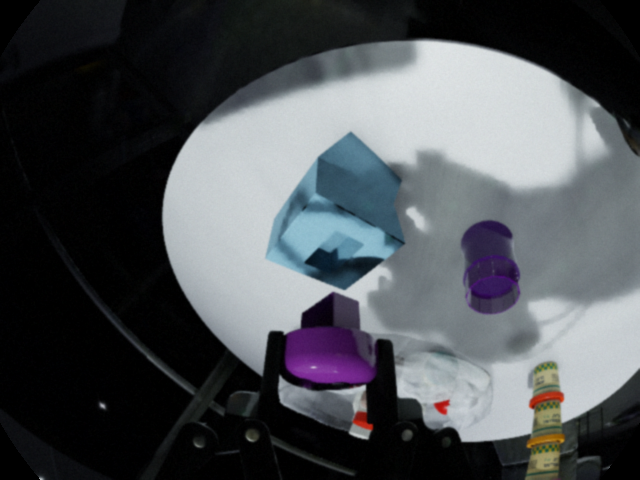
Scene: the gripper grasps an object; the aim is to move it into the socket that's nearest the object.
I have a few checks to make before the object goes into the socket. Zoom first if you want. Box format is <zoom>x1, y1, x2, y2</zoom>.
<zoom>220, 180, 480, 440</zoom>
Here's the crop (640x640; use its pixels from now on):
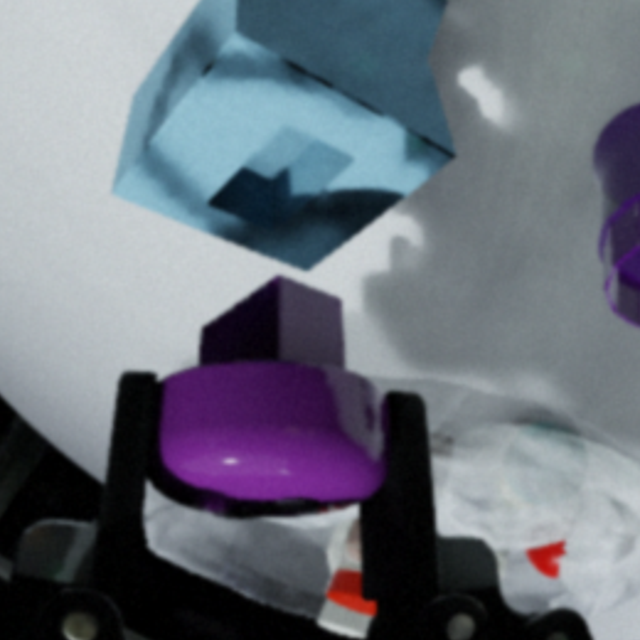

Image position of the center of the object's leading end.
(268, 313)

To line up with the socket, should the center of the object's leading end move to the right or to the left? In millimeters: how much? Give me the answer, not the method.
Right, 2.1 mm

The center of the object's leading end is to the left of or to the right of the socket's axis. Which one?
Left

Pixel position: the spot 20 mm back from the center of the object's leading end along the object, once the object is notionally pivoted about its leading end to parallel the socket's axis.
(267, 404)

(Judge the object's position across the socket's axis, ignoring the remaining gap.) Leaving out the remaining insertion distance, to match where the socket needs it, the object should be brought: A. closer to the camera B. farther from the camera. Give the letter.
A

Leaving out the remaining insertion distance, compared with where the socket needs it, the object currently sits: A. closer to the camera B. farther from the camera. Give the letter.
B

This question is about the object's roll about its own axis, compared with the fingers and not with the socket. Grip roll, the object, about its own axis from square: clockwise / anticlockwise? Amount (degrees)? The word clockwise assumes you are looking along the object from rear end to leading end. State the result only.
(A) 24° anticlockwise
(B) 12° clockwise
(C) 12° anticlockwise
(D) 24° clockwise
D

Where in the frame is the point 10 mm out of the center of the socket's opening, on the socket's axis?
(278, 219)

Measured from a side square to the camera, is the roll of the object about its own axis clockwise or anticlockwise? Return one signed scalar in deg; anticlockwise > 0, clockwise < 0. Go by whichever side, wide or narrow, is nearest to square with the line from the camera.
-36

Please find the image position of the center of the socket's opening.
(278, 182)

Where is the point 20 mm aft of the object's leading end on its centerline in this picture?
(267, 405)

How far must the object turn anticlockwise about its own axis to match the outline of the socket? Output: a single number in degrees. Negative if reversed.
2

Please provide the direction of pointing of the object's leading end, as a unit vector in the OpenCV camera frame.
[0.03, -0.72, 0.69]

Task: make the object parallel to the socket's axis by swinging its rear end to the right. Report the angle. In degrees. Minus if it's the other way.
0

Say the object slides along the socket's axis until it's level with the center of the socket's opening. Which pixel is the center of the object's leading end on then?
(268, 212)
